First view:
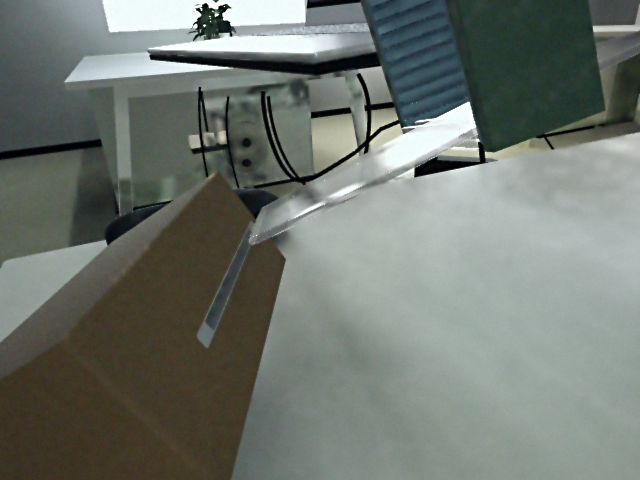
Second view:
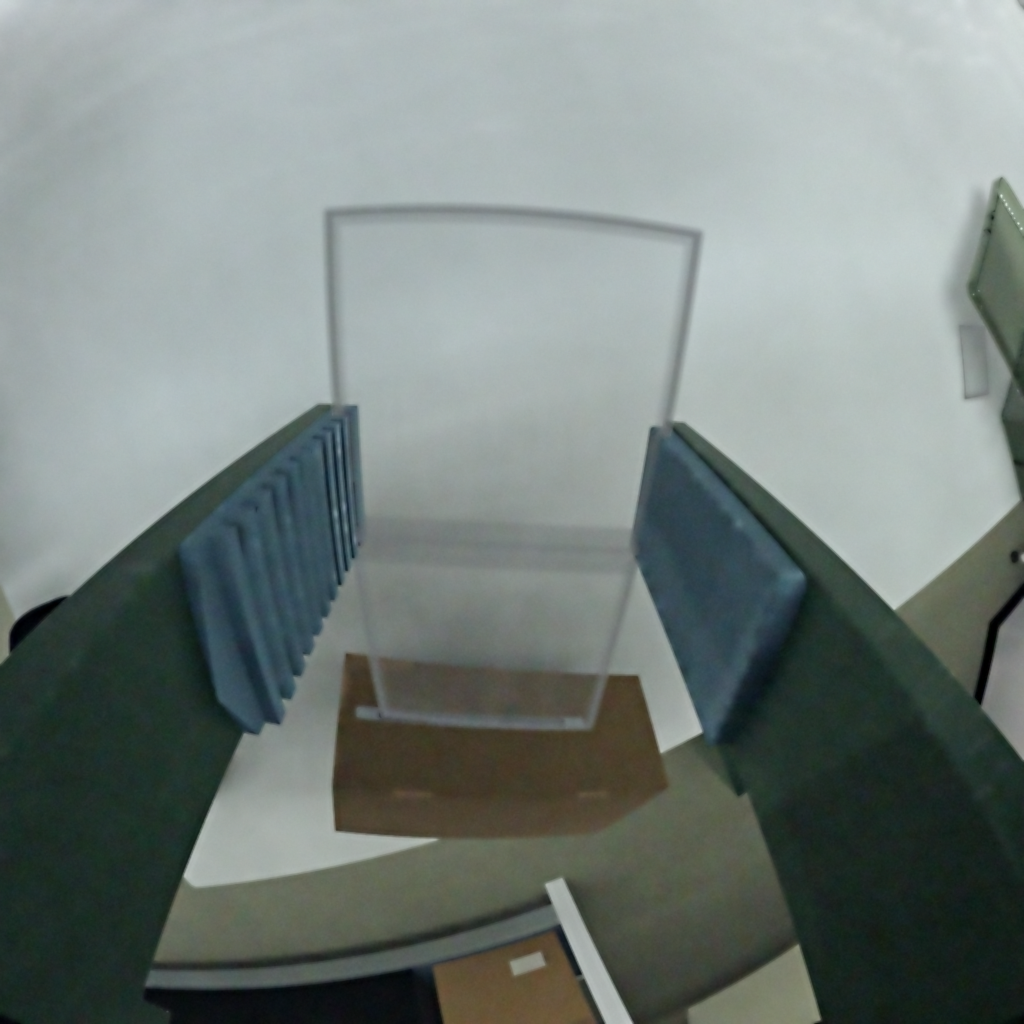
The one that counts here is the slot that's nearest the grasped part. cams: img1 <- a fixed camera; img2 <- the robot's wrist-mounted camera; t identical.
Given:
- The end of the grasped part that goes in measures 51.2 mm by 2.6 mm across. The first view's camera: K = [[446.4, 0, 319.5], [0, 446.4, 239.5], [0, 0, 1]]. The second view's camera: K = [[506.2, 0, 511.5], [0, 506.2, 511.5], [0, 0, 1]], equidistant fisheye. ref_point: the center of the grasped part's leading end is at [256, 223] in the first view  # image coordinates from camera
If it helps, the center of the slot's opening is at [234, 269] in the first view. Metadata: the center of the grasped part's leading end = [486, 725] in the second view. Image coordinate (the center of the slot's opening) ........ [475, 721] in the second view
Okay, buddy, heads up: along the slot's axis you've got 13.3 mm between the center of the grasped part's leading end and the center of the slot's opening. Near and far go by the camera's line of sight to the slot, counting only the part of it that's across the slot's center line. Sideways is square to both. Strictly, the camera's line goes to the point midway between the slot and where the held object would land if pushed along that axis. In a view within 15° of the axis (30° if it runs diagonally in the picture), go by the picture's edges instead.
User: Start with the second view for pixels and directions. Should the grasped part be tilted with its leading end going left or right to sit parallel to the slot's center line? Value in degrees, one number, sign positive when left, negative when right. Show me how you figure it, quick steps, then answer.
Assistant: Leading end at [486, 725]
50 mm back along its center line: [494, 563]
If it were straight, that would be at [559, 594]
The difference has a component of 73.3 px left
At about 5.87 px/mm, that's 73.3 / 5.87 = 12.5 mm
Its rear end leans asin(12.5 / 50) = 14° that way, so its leading end points right
=> 14
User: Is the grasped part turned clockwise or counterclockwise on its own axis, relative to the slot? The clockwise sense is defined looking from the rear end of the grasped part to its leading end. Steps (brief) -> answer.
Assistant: Across its leading end, its midline runs from [383, 716] to [589, 728]
Matched to the slot, that would run from [382, 727] to [587, 717]
So it's rolled about 8° clockwise
=> clockwise
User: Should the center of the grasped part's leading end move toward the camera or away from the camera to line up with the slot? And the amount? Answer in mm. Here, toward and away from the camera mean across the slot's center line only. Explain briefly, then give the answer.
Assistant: The second view: leading end at [486, 725], slot at [475, 721]
The first view: leading end at [256, 223], slot at [234, 269]
Let g be the gap along the axis, d the offset away from the second view's camera, and s the offset to the right in the second view
s ≈ 3.0 mm
In the second view it looks 0.3 mm out along the axis: 0.49 g + 0.87 d - 0.02 s = 0.3
In the first view it looks 11.2 mm out along the axis: 0.89 g - 0.09 d - 0.44 s = 11.2
Solving: g = 13.3 mm, d = -7.1 mm
=> 7.1 mm away
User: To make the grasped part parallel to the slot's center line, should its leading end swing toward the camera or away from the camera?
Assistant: away
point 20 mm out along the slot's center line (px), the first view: [293, 234]
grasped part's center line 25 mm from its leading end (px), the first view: [341, 180]
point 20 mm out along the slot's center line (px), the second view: [494, 685]
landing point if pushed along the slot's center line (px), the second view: [474, 746]
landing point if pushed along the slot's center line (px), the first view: [217, 247]
